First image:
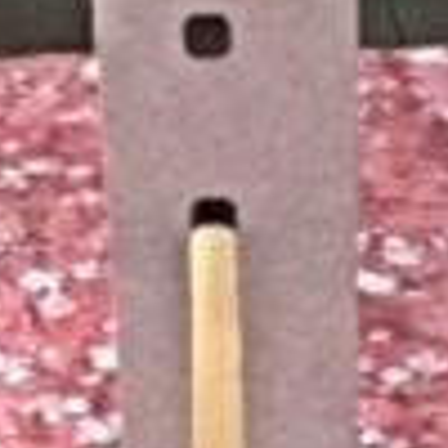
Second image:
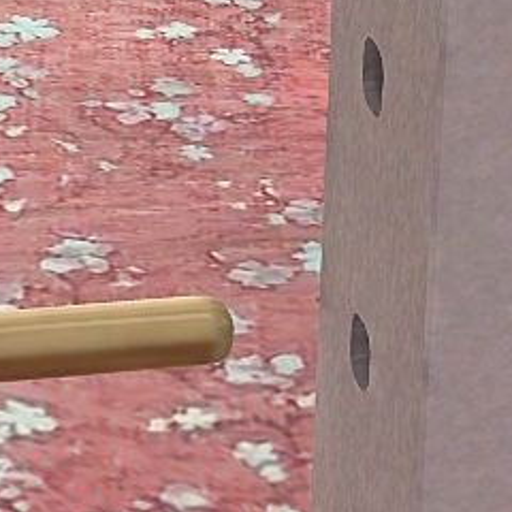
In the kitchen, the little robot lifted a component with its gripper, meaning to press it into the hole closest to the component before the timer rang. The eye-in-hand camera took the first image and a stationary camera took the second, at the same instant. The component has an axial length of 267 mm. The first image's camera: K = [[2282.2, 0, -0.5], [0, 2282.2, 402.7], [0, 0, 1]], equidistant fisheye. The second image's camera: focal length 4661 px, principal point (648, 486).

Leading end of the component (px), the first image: (213, 237)
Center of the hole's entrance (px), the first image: (214, 218)
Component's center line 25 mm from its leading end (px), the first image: (215, 319)
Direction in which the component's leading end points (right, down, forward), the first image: [0.07, -0.54, 0.84]
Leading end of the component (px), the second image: (231, 328)
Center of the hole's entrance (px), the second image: (360, 353)
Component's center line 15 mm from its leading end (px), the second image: (93, 339)
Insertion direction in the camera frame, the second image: [0.95, -0.08, 0.31]
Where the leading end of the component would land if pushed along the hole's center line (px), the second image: (362, 318)
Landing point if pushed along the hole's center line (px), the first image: (214, 194)
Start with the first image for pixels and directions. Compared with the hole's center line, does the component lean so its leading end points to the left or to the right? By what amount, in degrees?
1 deg left
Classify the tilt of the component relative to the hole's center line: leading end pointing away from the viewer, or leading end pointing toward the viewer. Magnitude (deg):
0 deg
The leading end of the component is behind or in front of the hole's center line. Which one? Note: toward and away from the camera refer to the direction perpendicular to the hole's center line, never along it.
In front
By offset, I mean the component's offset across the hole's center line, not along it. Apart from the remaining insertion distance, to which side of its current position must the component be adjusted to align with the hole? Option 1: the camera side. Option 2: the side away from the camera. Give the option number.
2
